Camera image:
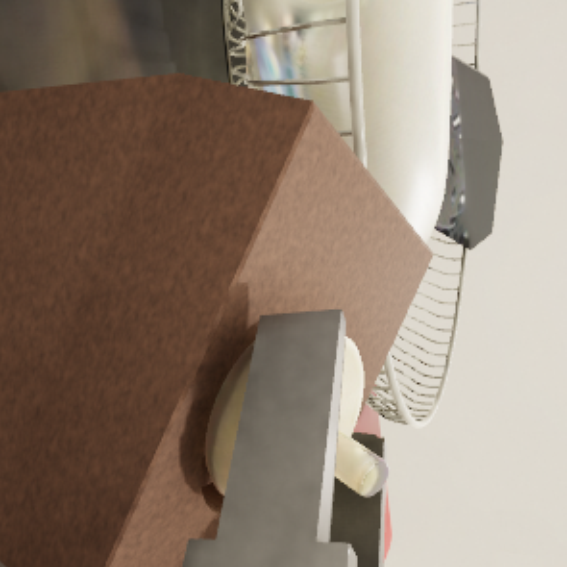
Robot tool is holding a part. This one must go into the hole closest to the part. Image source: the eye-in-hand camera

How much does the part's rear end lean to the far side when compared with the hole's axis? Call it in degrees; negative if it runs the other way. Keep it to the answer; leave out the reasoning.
-1
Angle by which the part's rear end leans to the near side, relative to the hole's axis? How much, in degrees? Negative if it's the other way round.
+1
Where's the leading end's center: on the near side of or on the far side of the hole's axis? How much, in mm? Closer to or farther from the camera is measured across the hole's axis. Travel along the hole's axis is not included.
7.3 mm to the near side
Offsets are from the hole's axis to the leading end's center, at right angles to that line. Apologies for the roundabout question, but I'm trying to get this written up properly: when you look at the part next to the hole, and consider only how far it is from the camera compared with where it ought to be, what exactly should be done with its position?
Move it farther from the camera
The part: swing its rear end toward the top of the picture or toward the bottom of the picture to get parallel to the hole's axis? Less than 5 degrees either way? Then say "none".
none
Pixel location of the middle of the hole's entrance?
(265, 431)
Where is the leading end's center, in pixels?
(267, 408)
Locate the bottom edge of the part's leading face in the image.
(224, 494)
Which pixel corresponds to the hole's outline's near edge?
(219, 409)
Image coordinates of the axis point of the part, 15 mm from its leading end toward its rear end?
(324, 436)
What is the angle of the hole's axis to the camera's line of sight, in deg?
61
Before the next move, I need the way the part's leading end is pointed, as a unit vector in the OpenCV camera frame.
[-0.78, -0.35, 0.51]
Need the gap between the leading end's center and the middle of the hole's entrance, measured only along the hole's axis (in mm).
1.9
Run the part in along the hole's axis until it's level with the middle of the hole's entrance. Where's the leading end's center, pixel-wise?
(261, 405)
